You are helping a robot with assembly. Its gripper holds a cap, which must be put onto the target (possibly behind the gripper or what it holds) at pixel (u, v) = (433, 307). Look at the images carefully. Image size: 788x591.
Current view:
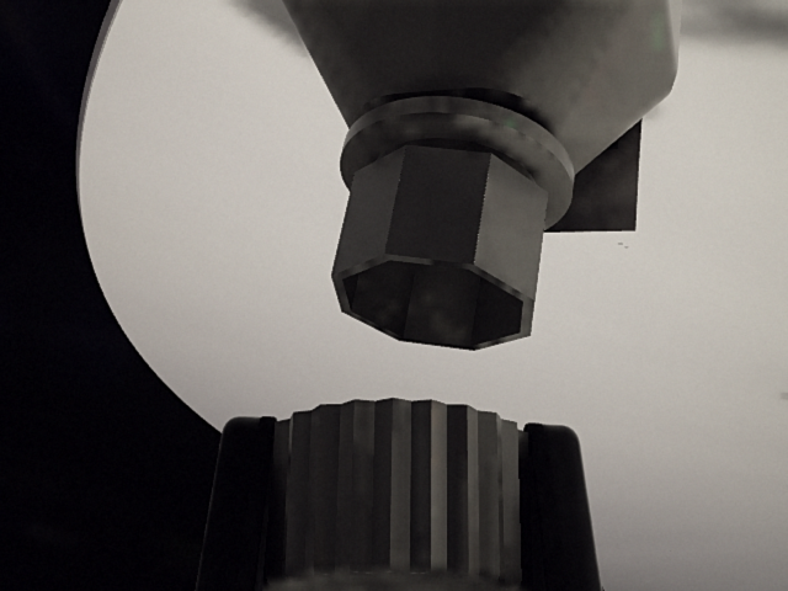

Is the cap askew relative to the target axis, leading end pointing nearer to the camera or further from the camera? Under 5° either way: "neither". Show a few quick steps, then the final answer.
Leading end at (398, 443)
10 mm back along its center line: (396, 522)
If it were straight, that would be at (384, 522)
The difference has a component of 0.4 px nearer to the camera
At about 1.75 px/mm, that's 0.4 / 1.75 = 0.2 mm
Its back end leans asin(0.2 / 10) = 1° that way, so its leading end points further from the camera
Final answer: neither

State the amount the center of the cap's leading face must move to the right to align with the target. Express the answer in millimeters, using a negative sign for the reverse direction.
+1.4

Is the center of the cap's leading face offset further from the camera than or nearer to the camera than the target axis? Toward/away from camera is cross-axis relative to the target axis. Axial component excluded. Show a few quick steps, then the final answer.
Leading end at (398, 443), target at (433, 307)
Gap along the axis ≈ 17.2 mm
Pushed straight on, it lands at (420, 320)
Its miss has a component of 15.2 px further from the camera
Scale that way ≈ 3.15 px/mm
Offset = 15.2 / 3.15 = 4.8 mm
Final answer: further

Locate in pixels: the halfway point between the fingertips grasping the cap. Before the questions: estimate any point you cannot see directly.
(397, 456)

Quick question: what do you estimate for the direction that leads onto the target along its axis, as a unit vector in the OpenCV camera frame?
[0.17, -0.89, 0.43]

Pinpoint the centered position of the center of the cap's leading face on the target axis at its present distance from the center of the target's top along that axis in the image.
(411, 434)
